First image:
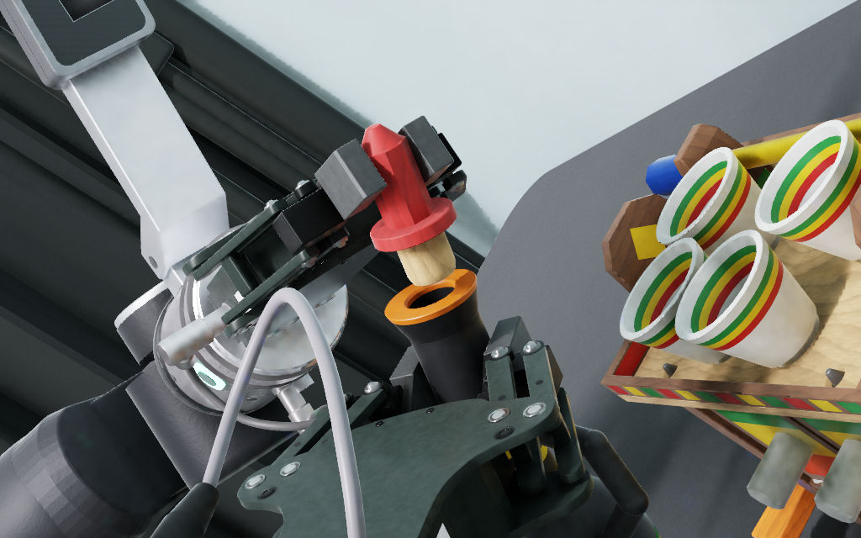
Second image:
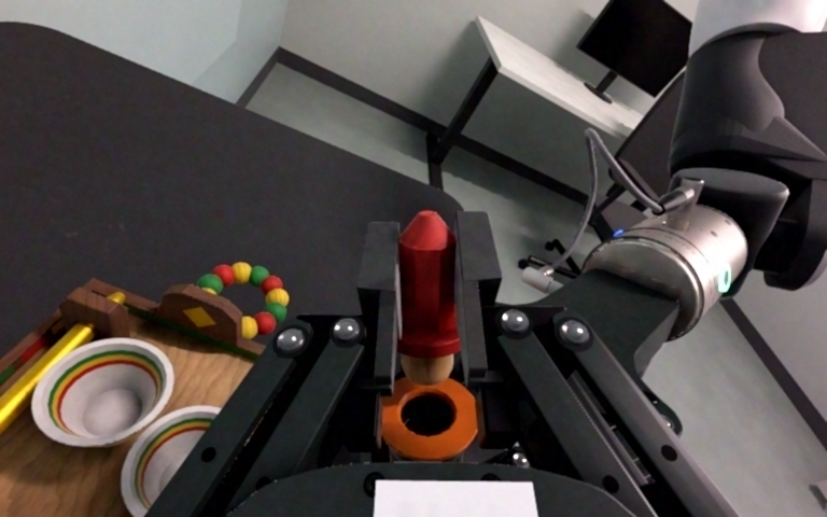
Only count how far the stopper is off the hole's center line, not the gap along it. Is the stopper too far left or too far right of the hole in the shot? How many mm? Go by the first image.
Right, 3 mm

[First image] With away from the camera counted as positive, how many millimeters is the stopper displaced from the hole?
-7 mm

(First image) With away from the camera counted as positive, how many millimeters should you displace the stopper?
7 mm

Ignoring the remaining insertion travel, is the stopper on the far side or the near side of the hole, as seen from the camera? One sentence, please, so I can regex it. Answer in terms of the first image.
It is on the near side.
